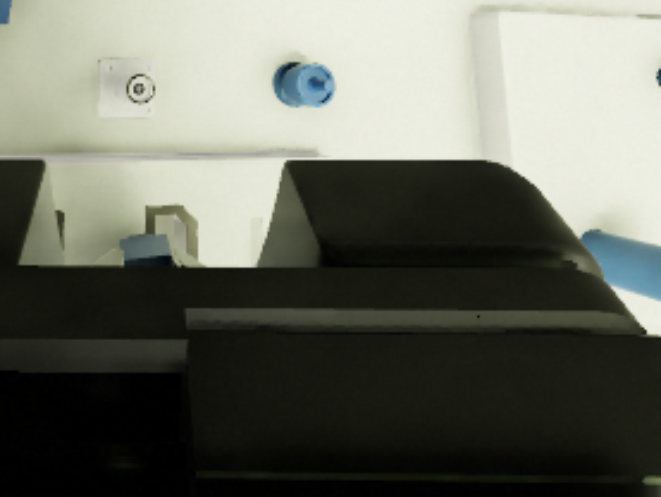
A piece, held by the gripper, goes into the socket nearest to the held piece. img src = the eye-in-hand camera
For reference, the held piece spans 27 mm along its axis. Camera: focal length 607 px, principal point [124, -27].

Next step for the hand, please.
Swing the piece's tail end 15 degrees to the right and 2 degrees toward the top of the picture, pivoting on its leading end. Move the piece 8.9 mm to the right and 2.6 mm toward the top of the picture. Then guide it straight in.
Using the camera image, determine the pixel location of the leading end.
[146, 265]
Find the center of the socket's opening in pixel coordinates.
[171, 248]
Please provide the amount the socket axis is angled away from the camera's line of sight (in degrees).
24
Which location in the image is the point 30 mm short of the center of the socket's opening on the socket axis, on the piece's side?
[213, 281]
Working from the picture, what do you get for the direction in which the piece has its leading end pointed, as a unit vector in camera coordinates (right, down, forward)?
[0.00, 0.13, 0.99]
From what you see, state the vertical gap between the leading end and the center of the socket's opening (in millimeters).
4.5
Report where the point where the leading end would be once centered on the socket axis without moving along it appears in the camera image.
[176, 253]
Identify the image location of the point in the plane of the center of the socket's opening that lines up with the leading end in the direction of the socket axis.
[141, 260]
